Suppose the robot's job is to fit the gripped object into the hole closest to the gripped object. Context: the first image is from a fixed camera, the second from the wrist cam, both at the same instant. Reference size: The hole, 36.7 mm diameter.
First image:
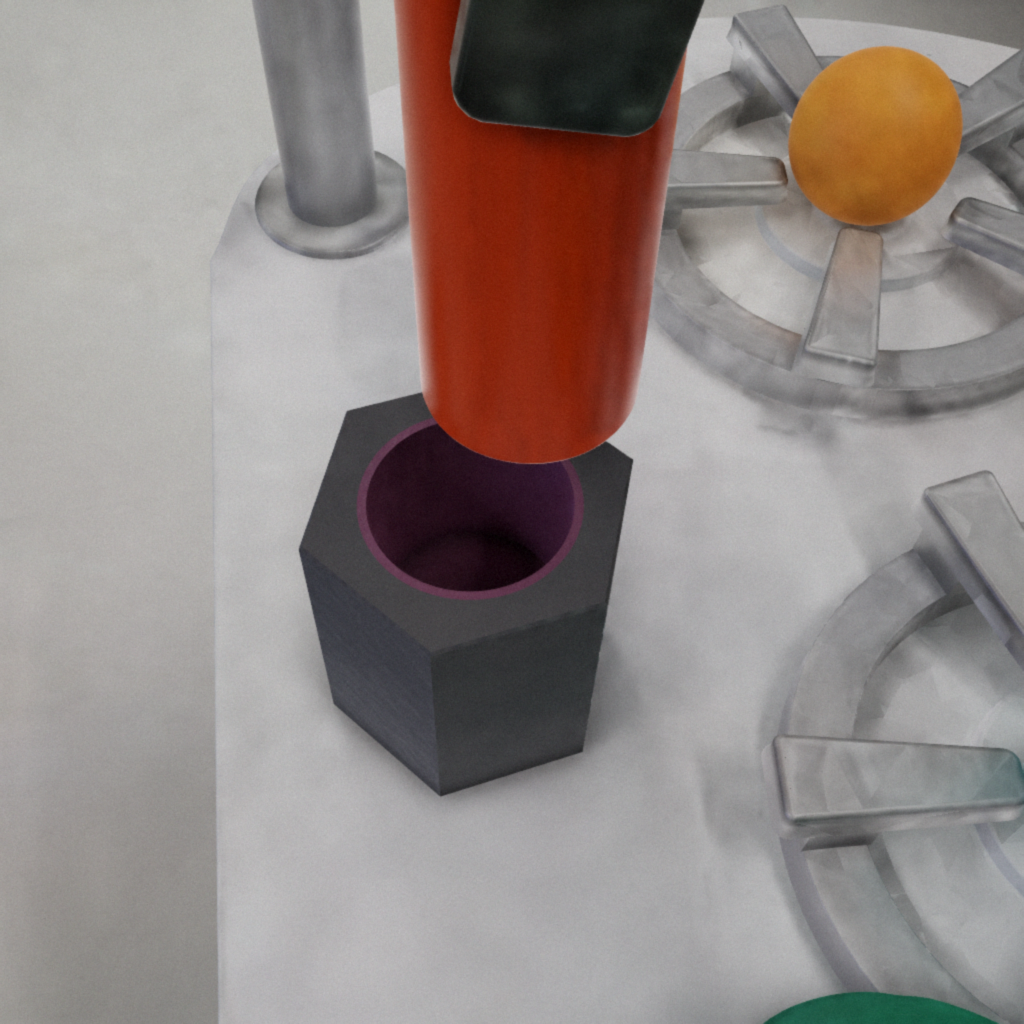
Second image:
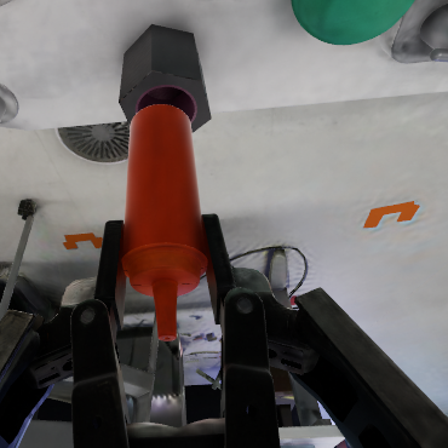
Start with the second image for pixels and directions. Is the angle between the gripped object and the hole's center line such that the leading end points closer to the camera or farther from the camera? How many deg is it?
1° closer
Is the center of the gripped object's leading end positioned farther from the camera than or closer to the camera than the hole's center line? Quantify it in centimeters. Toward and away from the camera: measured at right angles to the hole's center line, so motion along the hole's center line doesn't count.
1.0 cm closer
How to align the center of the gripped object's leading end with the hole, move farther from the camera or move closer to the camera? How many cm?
1.0 cm farther
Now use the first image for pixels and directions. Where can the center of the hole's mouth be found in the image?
(470, 501)
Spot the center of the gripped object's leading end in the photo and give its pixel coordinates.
(529, 378)
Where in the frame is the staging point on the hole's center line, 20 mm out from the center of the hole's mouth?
(469, 432)
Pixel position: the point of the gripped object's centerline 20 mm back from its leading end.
(532, 290)
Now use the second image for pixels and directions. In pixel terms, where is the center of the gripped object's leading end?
(160, 128)
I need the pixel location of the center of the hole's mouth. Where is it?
(166, 111)
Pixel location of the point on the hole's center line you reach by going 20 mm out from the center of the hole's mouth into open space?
(167, 131)
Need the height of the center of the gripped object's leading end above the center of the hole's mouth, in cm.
2.8
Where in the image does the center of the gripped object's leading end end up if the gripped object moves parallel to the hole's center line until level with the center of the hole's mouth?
(159, 98)
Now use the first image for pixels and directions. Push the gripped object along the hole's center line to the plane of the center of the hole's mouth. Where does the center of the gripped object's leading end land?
(524, 481)
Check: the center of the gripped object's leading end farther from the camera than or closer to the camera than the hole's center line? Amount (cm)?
0.5 cm farther
